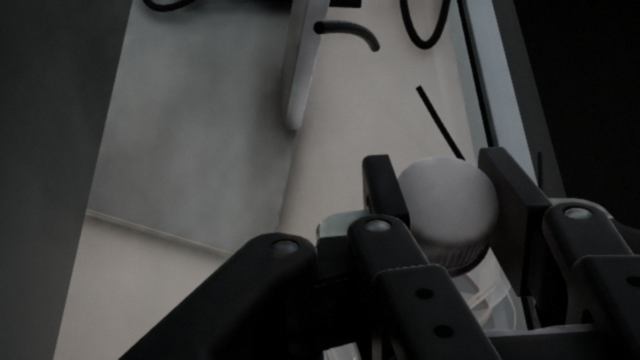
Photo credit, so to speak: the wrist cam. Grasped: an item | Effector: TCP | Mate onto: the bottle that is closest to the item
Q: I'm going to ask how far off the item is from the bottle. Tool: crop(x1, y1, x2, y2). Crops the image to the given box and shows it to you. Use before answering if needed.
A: crop(330, 130, 560, 360)
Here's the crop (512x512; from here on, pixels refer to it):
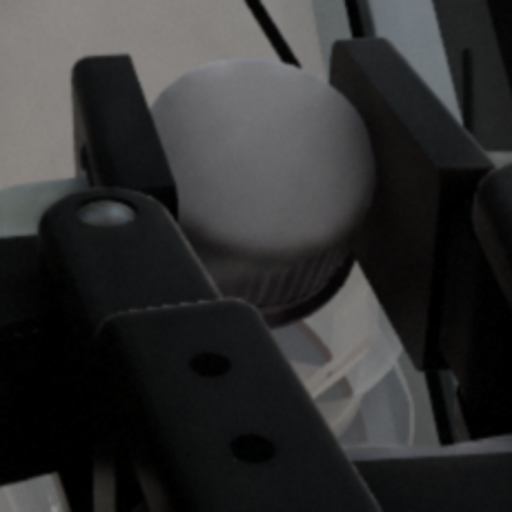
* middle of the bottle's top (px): [295, 293]
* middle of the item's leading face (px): [237, 224]
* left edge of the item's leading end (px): [119, 225]
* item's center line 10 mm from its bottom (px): [249, 181]
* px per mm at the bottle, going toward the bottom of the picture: 7.9
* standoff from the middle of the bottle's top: 6.6 mm
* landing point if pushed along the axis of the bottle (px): [223, 247]
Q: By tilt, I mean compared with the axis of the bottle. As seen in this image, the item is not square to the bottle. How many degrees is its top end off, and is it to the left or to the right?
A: 6.9 degrees, to the left
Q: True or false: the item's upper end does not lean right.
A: true
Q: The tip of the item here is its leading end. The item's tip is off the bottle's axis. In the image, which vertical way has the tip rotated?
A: Down
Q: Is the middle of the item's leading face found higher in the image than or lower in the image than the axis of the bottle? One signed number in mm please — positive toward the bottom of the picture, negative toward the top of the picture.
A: -5.6
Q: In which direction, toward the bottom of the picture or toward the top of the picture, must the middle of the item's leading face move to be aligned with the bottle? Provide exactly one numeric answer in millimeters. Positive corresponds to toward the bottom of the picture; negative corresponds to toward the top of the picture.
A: +5.6
